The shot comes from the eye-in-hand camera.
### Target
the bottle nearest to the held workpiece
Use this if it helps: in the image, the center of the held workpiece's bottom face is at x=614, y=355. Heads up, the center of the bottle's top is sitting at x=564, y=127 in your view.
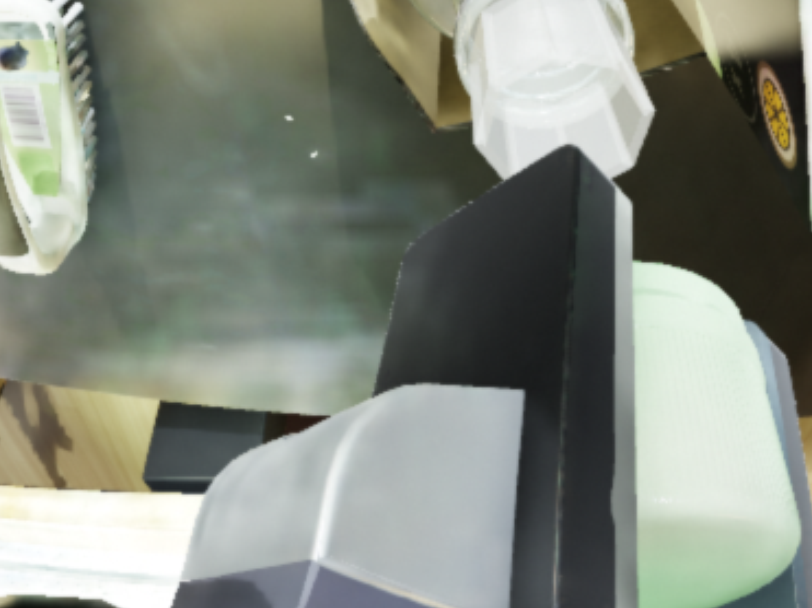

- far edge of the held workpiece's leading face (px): x=632, y=425
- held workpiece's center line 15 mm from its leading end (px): x=632, y=494
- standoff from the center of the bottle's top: 25.9 mm
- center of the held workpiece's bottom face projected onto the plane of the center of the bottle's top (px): x=573, y=187
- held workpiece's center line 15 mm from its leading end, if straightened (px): x=648, y=493
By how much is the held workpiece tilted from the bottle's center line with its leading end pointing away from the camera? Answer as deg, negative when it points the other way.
+1.3
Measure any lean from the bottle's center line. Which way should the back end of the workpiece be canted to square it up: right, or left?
It should be canted right.
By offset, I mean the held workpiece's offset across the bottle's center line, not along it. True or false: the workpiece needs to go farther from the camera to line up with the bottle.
False
